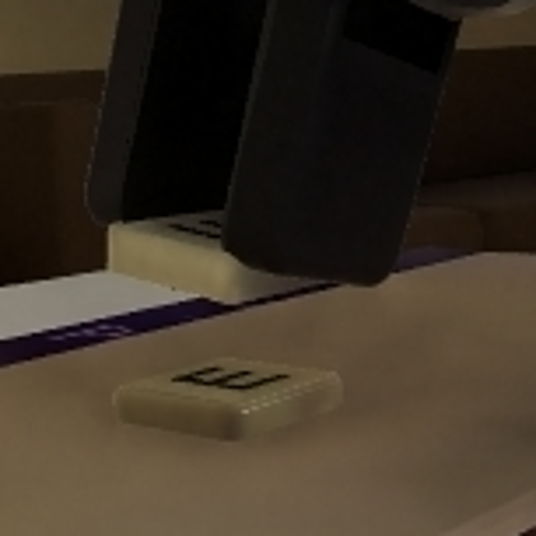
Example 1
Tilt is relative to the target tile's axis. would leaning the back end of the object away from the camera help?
yes
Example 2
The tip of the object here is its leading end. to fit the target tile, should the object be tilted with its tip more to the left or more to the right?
right
